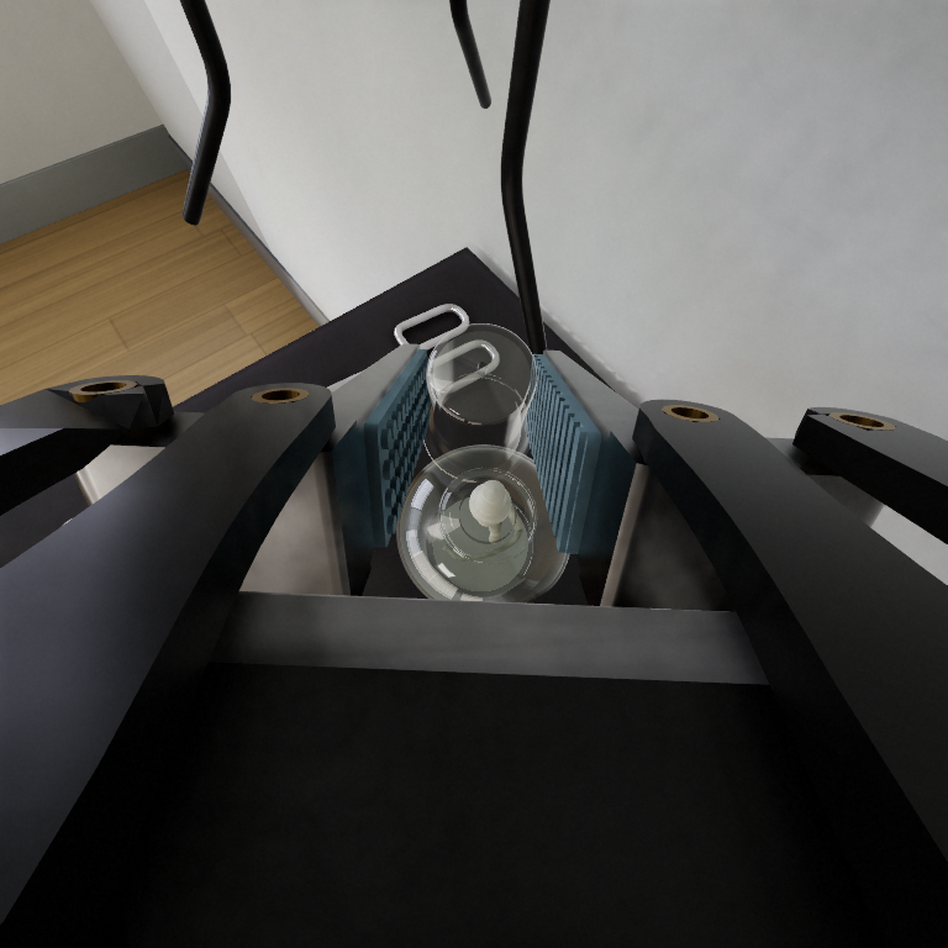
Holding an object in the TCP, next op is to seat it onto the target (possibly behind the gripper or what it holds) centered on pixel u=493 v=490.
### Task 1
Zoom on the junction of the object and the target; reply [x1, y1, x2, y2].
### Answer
[420, 360, 640, 580]
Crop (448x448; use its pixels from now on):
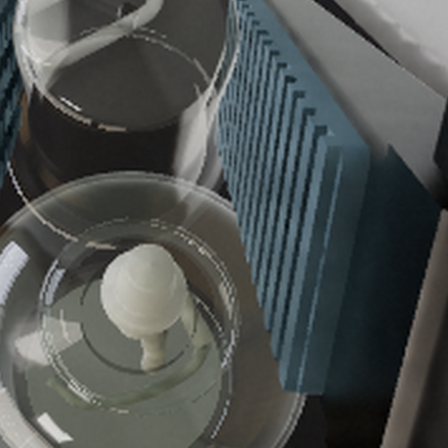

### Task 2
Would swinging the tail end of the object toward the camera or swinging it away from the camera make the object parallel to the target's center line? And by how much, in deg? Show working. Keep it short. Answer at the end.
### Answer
Leading end at (118,139)
30 mm back along its center line: (124,61)
If it were straight, that would be at (129,24)
The difference has a component of 35.4 px toward the camera
At about 7.23 px/mm, that's 35.4 / 7.23 = 4.9 mm
Its tail end leans asin(4.9 / 30) = 9° that way, so its leading end points away from the camera
Final answer: away, 9°

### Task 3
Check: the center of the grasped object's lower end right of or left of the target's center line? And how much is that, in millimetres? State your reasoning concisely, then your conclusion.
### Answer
Leading end at (118,139), target at (150,265)
Gap along the axis ≈ 35.2 mm
Pushed straight on, it lands at (110,222)
Its miss has a component of 46.6 px left
Scale that way ≈ 5.21 px/mm
Offset = 46.6 / 5.21 = 8.9 mm
Final answer: left, 8.9 mm

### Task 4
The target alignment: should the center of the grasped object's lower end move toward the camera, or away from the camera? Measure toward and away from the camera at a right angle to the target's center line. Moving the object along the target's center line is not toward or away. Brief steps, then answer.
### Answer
Leading end at (118,139), target at (150,265)
Gap along the axis ≈ 35.2 mm
Pushed straight on, it lands at (110,222)
Its miss has a component of 35.5 px away from the camera
Scale that way ≈ 4.89 px/mm
Offset = 35.5 / 4.89 = 7.3 mm
Final answer: toward

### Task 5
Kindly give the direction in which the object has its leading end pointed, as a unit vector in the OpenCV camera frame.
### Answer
[-0.01, 0.19, 0.98]

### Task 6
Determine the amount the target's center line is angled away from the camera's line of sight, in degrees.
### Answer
19°
